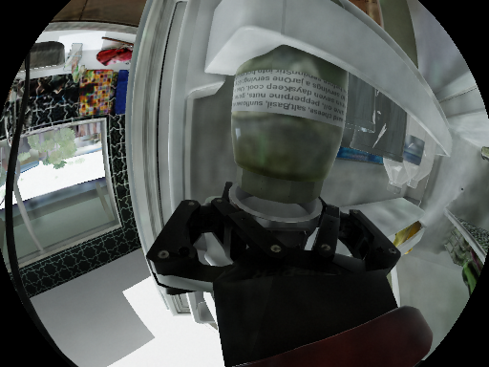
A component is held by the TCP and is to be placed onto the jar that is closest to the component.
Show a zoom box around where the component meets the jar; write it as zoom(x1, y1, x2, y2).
zoom(190, 70, 360, 240)
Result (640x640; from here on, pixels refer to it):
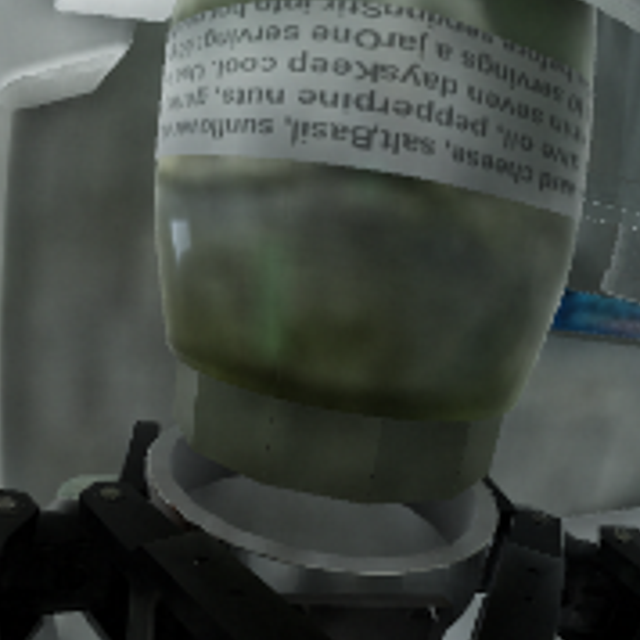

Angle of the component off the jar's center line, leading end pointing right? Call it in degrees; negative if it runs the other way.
0

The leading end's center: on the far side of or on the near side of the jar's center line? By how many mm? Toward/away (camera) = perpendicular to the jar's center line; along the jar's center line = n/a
Unclear from this view: probably between 9.0 mm to the near side and 1.0 mm to the far side. A closer look or another angle would help.
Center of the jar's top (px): (332, 432)
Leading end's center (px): (326, 470)
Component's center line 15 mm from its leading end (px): (314, 532)
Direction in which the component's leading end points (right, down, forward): [0.10, -0.92, -0.37]
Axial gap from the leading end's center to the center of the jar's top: 6.2 mm
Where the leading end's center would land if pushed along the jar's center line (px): (331, 443)
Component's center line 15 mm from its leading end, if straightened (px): (314, 532)
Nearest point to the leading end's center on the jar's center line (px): (327, 459)
